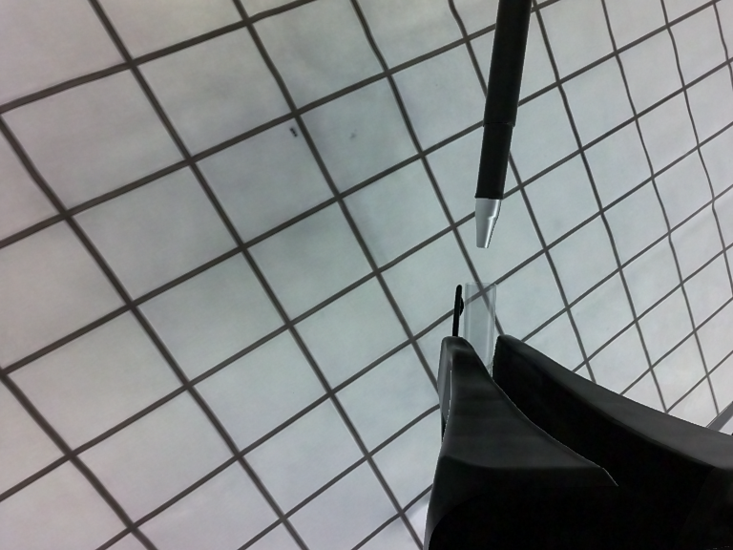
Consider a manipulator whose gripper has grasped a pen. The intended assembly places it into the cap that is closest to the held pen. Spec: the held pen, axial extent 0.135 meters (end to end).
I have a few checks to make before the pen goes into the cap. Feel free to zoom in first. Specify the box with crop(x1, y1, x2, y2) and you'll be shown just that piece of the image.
crop(420, 120, 600, 300)
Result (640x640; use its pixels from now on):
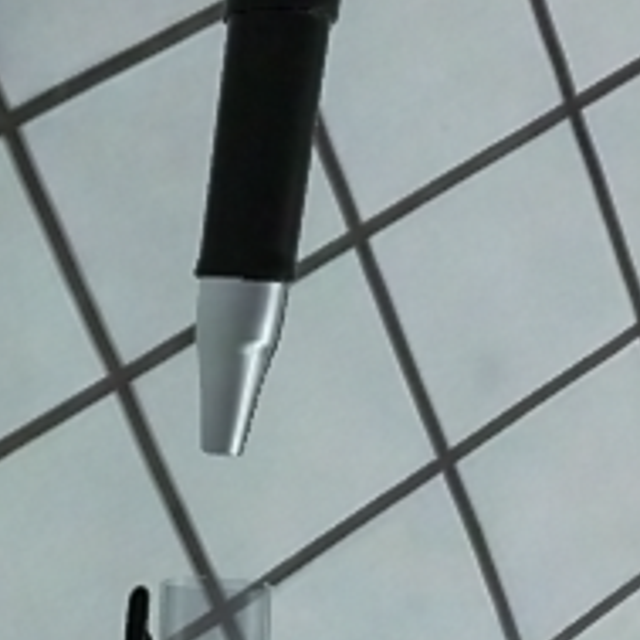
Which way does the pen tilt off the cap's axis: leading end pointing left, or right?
left
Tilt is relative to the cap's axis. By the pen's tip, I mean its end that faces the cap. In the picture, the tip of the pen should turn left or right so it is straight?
right
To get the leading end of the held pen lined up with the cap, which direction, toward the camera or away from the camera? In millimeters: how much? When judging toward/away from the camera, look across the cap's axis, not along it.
Unclear from this view: probably between 9.0 mm toward and 3.0 mm away. A closer look or another angle would help.
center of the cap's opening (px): (215, 583)
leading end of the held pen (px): (221, 455)
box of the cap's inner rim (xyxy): [164, 577, 268, 589]
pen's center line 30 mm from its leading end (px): (267, 104)
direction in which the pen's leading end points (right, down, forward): [-0.07, 0.98, 0.19]
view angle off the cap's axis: 84°
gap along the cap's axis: 11.6 mm
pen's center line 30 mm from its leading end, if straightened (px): (236, 110)
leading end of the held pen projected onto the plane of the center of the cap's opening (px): (215, 583)
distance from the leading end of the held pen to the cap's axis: 0.3 mm
